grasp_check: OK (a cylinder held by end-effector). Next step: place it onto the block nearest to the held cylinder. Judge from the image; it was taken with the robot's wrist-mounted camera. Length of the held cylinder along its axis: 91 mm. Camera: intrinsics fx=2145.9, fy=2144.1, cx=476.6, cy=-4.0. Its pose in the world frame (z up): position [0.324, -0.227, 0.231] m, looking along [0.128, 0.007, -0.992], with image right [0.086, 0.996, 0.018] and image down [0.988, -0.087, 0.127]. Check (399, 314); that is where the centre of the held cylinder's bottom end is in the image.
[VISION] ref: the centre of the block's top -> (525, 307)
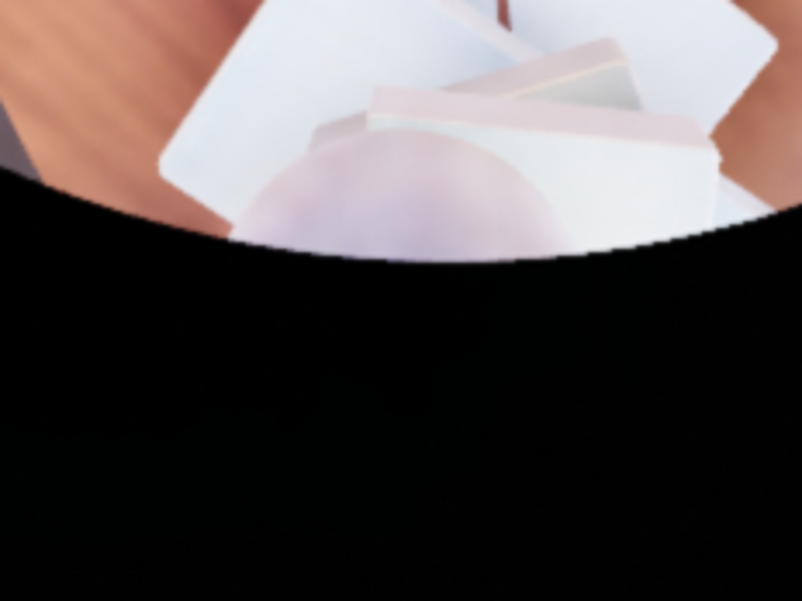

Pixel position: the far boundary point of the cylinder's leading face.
(408, 499)
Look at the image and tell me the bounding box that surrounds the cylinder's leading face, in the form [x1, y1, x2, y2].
[211, 127, 586, 499]
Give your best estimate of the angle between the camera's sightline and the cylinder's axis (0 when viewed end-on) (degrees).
10.7°
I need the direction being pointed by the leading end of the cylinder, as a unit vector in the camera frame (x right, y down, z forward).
[-0.03, -0.04, 1.00]
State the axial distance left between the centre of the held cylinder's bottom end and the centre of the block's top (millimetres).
2.9 mm
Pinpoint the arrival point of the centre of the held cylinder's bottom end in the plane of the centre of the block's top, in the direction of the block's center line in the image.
(400, 304)
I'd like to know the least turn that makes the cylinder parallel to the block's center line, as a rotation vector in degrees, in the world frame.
[1, 5, 0]
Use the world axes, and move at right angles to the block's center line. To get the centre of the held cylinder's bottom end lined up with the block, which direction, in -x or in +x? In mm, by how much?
+x, 1.2 mm
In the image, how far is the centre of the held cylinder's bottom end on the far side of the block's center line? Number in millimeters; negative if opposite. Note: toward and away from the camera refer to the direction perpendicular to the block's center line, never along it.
-0.7
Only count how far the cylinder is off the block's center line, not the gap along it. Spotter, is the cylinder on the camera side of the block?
Yes
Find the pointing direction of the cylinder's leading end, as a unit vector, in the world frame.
[0.09, -0.02, -1.00]
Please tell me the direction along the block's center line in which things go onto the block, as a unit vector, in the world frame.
[0.00, 0.00, -1.00]
